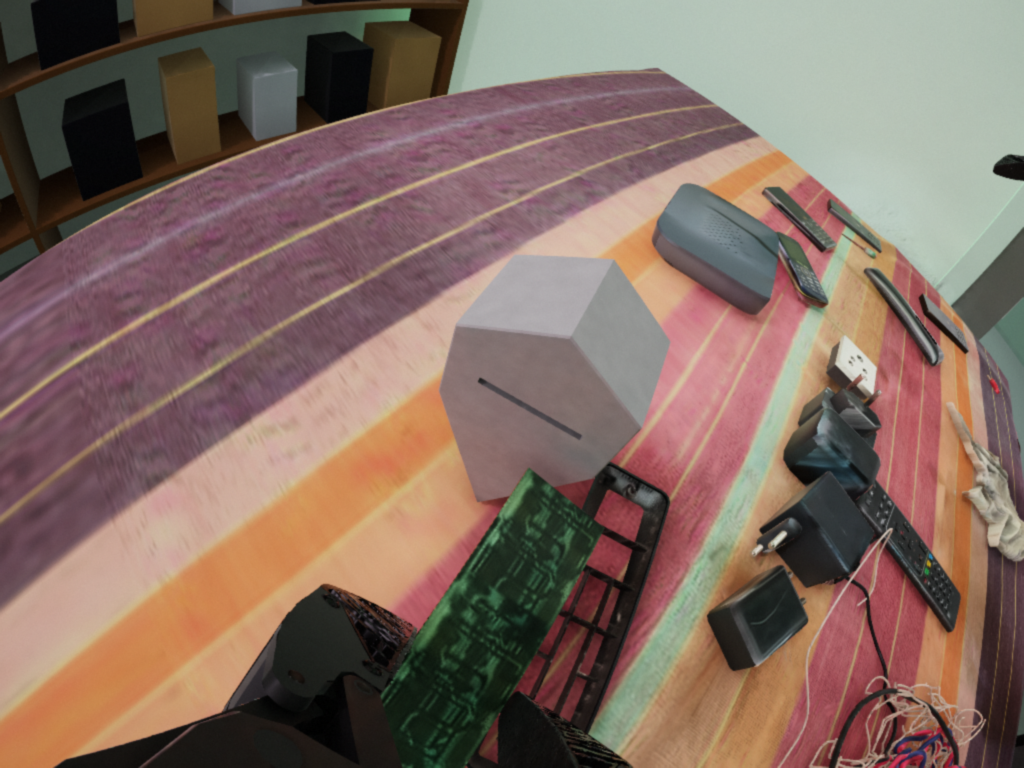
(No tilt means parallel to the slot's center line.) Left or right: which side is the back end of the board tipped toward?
Left
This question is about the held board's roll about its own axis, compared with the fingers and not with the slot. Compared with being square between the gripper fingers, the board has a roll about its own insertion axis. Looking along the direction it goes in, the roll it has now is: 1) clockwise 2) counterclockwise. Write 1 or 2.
1
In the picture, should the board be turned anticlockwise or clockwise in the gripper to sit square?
anticlockwise
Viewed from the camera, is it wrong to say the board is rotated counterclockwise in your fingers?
Yes
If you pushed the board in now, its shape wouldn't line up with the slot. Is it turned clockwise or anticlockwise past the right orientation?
It's turned clockwise past it.
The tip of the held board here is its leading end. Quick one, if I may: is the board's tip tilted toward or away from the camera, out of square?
Toward
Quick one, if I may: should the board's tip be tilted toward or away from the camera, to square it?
Away
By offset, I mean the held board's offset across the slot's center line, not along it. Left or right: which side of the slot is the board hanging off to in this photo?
right
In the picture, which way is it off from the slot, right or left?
right
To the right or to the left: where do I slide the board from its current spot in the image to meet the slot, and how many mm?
To the left, 27 mm
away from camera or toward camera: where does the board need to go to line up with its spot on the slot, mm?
toward camera, 28 mm
